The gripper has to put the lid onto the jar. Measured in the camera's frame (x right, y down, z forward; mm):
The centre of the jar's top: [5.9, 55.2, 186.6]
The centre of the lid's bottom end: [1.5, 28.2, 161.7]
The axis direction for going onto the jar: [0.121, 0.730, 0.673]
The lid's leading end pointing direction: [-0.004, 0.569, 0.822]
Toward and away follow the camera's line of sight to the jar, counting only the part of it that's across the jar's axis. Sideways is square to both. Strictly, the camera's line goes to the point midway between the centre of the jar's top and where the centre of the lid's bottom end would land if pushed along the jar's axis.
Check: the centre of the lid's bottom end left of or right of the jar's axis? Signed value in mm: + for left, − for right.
-0.1
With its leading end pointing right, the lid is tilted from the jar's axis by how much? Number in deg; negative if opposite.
-5
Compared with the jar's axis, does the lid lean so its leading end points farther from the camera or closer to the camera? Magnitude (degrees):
14° farther
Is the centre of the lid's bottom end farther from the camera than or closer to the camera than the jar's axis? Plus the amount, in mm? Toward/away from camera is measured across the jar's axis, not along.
0.0 mm
